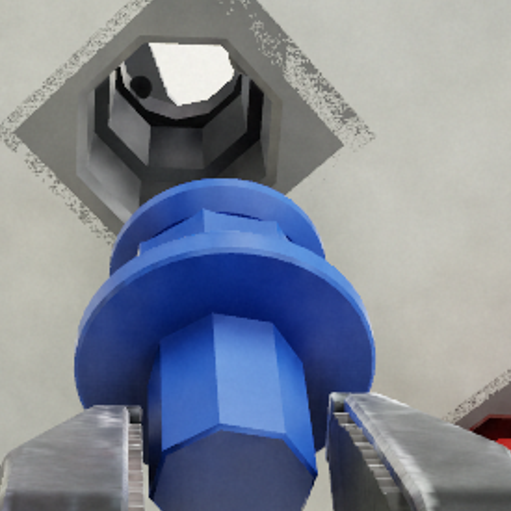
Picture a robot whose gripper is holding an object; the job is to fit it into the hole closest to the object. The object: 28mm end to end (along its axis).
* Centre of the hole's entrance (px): (179, 138)
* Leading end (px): (215, 257)
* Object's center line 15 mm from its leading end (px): (224, 370)
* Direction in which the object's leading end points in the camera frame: [0.01, -0.65, 0.76]
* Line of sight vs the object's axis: 35 deg
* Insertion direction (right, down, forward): [0.04, -0.46, 0.89]
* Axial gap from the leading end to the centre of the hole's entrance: 0.029 m
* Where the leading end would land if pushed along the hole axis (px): (210, 152)
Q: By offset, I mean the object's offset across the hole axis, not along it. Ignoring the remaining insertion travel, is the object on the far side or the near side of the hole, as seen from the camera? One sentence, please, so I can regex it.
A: It is on the far side.
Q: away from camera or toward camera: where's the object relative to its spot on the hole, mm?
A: away from camera, 2 mm
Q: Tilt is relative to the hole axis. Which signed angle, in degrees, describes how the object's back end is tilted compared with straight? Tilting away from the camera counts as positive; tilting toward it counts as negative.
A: +13°
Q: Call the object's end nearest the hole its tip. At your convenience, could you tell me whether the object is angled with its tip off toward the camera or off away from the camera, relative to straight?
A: Toward
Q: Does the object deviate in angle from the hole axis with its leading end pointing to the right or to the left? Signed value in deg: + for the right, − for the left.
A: -1
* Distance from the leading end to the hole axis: 0.004 m
